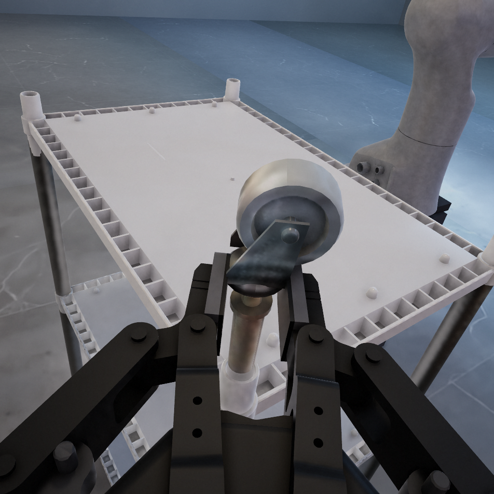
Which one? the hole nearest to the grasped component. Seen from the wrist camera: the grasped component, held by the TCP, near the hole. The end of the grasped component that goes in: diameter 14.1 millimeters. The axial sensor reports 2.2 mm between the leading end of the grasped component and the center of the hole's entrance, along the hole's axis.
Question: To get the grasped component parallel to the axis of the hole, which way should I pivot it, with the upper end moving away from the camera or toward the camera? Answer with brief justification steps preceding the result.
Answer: If it were straight, the grasped component would be seen about 38° from end-on
It's seen about 32° from end-on
Its upper end leans 38 - 32 = 6° toward the camera, so its bottom points away from the camera
Final answer: away
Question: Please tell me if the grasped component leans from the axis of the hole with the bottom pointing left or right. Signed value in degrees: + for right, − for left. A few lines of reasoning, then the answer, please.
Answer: Bottom at (240, 364)
50 mm back along its center line: (255, 302)
If it were straight, that would be at (254, 294)
The difference has a component of 2.2 px right
At about 2.27 px/mm, that's 2.2 / 2.27 = 1.0 mm
Its upper end leans asin(1.0 / 50) = 1° that way, so its bottom points left
Final answer: -1
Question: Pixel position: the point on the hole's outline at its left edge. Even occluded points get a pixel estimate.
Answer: (226, 365)
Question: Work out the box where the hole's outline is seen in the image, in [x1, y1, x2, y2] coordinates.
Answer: [226, 356, 255, 380]
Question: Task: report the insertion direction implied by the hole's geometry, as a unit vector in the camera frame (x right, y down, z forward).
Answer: [-0.13, 0.79, 0.59]
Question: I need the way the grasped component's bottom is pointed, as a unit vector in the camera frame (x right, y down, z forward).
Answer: [-0.13, 0.73, 0.67]
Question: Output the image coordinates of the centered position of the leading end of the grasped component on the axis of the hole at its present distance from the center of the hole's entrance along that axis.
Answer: (241, 365)
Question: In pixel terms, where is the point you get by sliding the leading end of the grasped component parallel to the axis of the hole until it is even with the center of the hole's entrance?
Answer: (240, 367)
